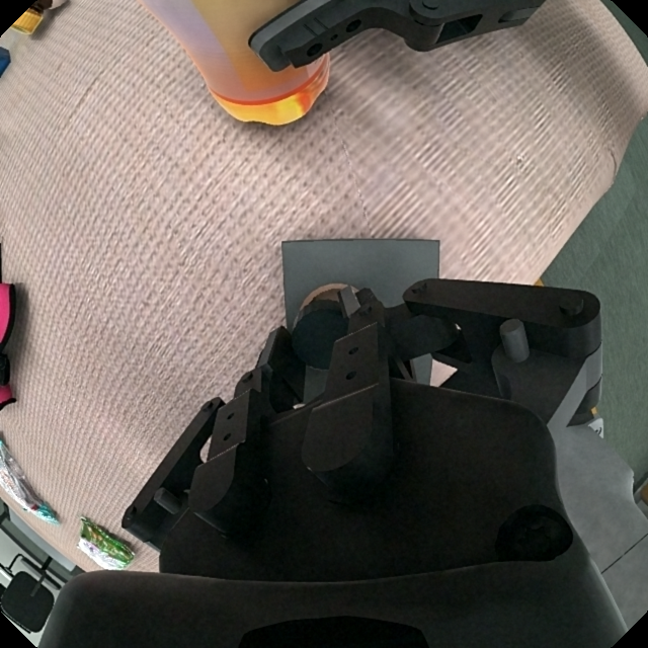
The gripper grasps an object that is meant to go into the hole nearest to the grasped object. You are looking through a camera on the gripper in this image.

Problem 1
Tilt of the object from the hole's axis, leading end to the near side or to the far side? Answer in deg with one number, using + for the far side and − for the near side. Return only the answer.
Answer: -5
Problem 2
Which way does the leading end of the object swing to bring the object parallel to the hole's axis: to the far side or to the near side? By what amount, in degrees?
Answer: far side, 5 degrees
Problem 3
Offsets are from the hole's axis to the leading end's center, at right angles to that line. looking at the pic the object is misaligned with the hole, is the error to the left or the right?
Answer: to the left
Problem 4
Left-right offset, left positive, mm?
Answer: 6.2 mm
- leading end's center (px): [325, 329]
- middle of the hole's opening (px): [336, 321]
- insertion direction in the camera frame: [-0.01, -0.29, 0.96]
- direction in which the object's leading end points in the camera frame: [0.00, -0.36, 0.93]
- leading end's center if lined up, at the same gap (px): [337, 328]
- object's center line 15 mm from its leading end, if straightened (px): [325, 339]
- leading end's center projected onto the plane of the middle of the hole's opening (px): [324, 322]
